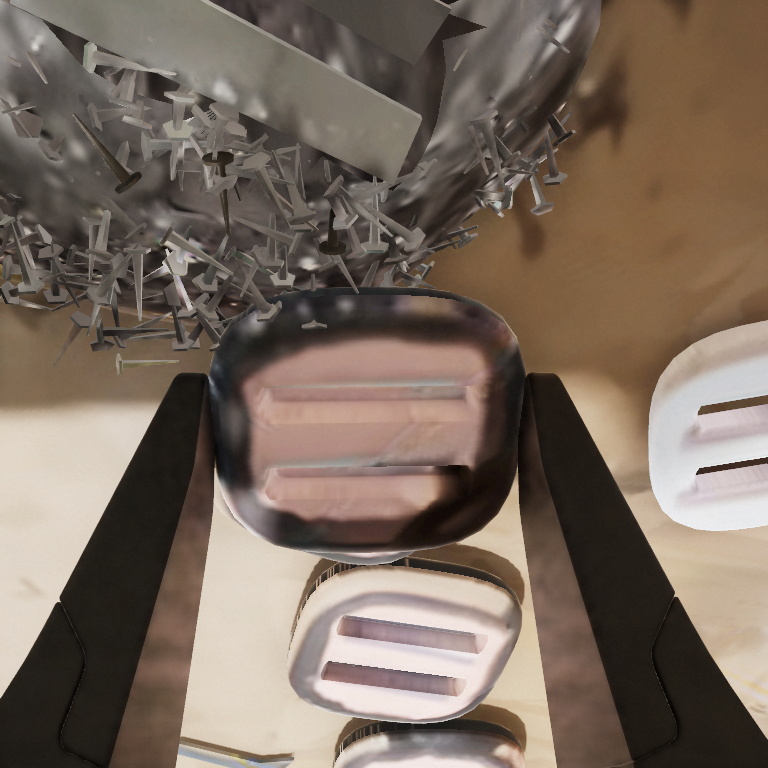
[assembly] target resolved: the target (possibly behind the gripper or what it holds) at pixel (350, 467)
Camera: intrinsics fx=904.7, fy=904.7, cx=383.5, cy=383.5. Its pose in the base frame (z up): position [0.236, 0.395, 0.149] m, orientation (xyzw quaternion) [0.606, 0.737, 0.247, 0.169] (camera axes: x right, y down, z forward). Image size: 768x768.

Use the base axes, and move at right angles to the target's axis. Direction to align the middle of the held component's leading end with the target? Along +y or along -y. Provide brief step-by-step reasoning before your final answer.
Move right ≈ -3.0 mm, along [-0.23, 0.97, 0.00]
Move to the far side ≈ 18.2 mm, along [0.97, 0.23, 0.00]
y: -3.0 × 0.97 + 18.2 × 0.23 = 1.3 mm
=> +y
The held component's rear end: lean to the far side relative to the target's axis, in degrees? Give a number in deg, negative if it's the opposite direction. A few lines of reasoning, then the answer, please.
If it were straight, the held component would be seen about 37° from end-on
It's seen about 36° from end-on
Its rear end leans 37 - 36 = 1° to the near side, so its leading end points to the far side
=> -1
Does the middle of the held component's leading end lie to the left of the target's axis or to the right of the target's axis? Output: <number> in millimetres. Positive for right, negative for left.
+3.0
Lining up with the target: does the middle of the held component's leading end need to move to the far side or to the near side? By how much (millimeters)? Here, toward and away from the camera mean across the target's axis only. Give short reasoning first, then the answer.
Leading end at (367, 416), target at (350, 467)
Gap along the axis ≈ 10.3 mm
Pushed straight on, it lands at (364, 377)
Its miss has a component of 88.7 px to the near side
Scale that way ≈ 4.87 px/mm
Offset = 88.7 / 4.87 = 18.2 mm
=> far side, 18.2 mm
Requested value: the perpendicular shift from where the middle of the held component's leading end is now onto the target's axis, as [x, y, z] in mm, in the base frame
[18.4, 1.2, 0.0]
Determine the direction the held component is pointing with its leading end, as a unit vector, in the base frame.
[0.00, 0.01, -1.00]
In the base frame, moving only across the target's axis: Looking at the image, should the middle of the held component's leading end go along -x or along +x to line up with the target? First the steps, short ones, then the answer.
Move right ≈ -3.0 mm, along [-0.23, 0.97, 0.00]
Move to the far side ≈ 18.2 mm, along [0.97, 0.23, 0.00]
x: -3.0 × -0.23 + 18.2 × 0.97 = 18.3 mm
=> +x
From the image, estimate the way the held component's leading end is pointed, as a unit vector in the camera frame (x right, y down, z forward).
[-0.04, -0.56, 0.83]
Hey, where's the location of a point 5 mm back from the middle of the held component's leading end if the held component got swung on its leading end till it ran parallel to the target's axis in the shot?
(368, 437)
